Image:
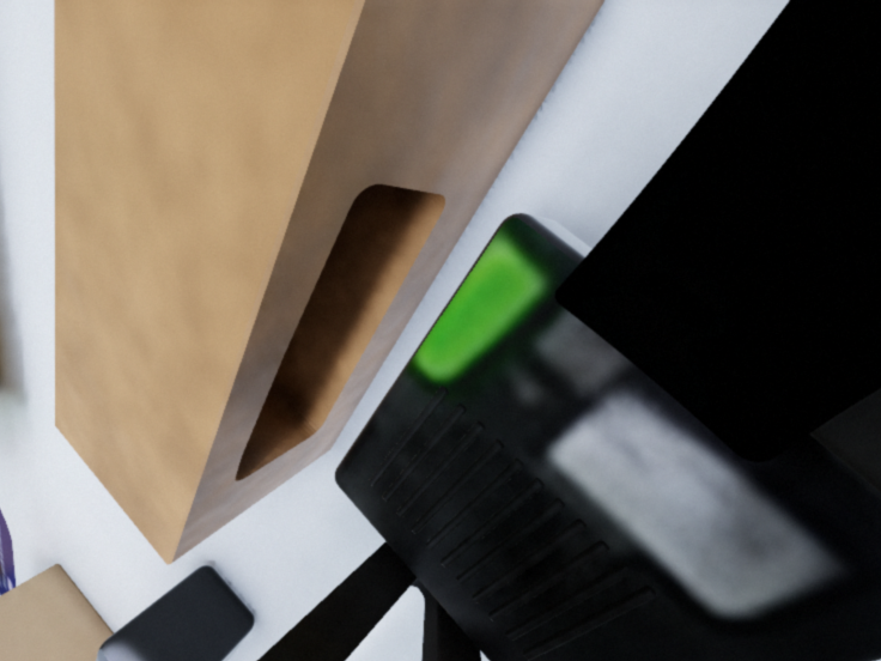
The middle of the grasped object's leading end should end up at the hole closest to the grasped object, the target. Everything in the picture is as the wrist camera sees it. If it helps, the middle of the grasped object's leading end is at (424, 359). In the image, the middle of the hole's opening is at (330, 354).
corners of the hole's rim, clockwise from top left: (357, 180), (451, 196), (319, 431), (228, 488)
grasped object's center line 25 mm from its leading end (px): (515, 446)
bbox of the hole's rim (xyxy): [228, 180, 451, 488]
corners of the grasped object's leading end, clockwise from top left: (506, 205), (544, 215), (383, 436), (326, 476)
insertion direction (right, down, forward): [-0.74, -0.65, 0.18]
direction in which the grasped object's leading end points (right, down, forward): [-0.71, -0.66, 0.22]
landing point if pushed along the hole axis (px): (370, 310)

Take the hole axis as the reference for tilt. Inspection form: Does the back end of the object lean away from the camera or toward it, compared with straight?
The back end leans 2° toward the camera.

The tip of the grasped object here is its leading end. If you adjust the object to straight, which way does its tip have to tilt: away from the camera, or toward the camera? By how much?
Toward the camera, 2 degrees

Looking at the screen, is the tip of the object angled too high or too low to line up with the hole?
Too high

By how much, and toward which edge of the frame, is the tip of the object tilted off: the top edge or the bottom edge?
2° toward the top edge
